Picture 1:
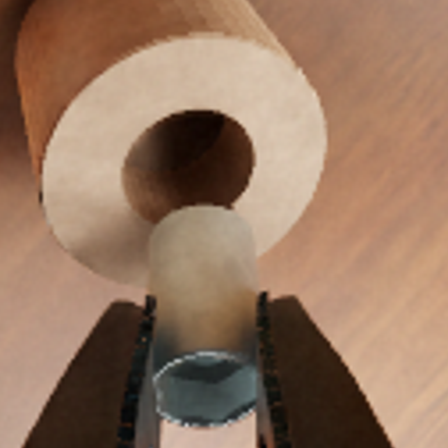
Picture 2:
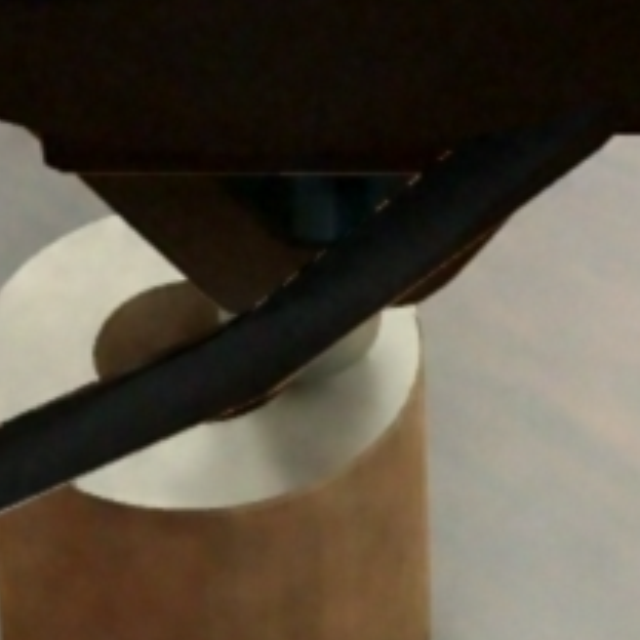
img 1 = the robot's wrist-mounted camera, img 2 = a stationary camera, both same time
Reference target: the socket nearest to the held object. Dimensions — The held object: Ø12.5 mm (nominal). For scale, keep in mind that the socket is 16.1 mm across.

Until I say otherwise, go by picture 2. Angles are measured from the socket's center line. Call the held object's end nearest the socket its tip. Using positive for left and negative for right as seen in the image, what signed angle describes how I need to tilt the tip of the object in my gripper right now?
-6.0°
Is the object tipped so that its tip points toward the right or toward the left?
Its tip points toward the left.
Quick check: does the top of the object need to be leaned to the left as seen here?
Yes.
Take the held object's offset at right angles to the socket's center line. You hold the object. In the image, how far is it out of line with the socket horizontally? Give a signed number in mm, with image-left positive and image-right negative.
-7.9 mm
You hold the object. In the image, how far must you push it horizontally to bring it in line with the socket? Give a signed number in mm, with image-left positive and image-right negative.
+7.9 mm
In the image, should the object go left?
Yes
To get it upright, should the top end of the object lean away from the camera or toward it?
away
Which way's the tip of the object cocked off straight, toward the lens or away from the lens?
Away
